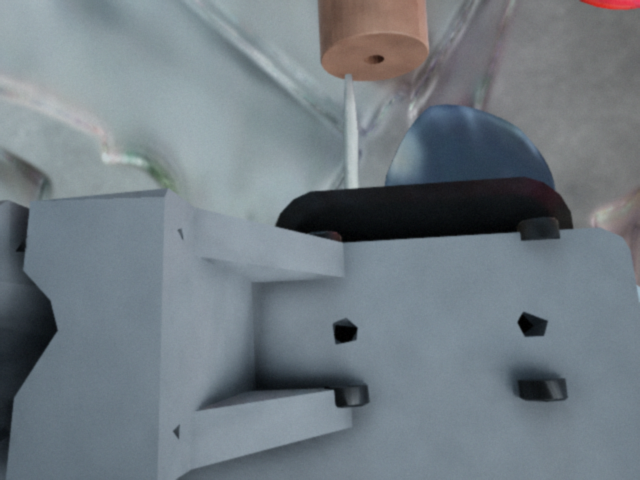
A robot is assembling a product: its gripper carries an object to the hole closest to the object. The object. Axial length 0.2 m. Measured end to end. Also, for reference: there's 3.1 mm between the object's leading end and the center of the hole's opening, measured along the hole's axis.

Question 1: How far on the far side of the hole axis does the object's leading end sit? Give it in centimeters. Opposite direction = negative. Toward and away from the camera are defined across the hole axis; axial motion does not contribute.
0.5
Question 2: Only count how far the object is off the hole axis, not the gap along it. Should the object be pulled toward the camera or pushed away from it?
pulled
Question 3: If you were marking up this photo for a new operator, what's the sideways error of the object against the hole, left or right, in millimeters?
Left, 10 mm
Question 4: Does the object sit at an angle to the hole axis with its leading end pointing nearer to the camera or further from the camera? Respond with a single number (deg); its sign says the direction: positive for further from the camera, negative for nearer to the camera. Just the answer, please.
4.3
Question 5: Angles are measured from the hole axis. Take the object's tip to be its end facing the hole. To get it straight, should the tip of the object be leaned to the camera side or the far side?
Lean it 4.3° to the camera side.
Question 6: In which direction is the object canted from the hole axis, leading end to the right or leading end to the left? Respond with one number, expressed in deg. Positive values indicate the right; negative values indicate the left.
1.0
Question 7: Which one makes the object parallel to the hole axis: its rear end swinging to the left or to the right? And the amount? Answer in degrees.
1.0 deg right
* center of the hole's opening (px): x=374, y=59
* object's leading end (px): x=348, y=75
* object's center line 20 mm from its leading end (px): x=350, y=123
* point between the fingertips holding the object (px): x=366, y=442
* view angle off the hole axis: 65.4 deg
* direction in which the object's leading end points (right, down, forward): [-0.02, -0.99, 0.16]
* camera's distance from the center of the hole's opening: 20.3 cm
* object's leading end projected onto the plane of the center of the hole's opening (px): x=348, y=67
